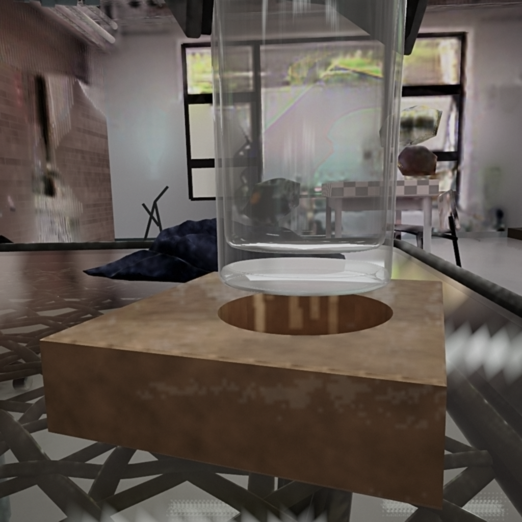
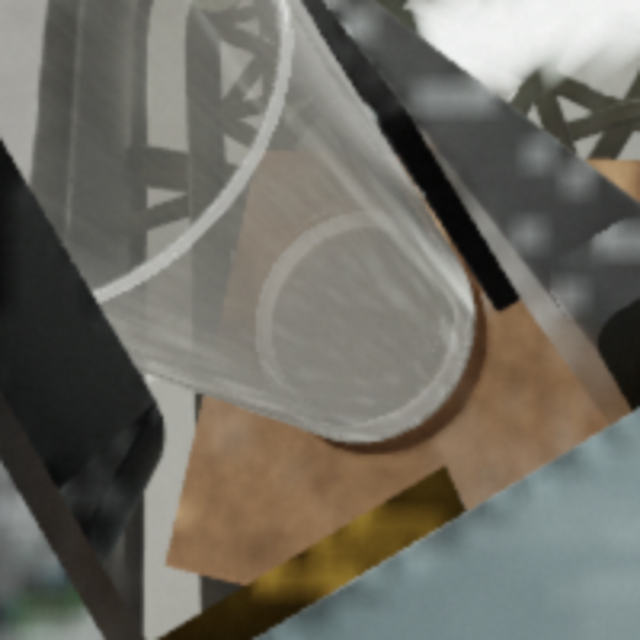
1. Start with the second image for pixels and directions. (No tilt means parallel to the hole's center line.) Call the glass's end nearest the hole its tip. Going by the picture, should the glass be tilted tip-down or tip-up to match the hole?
tip-down

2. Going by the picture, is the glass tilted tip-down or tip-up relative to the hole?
tip-up
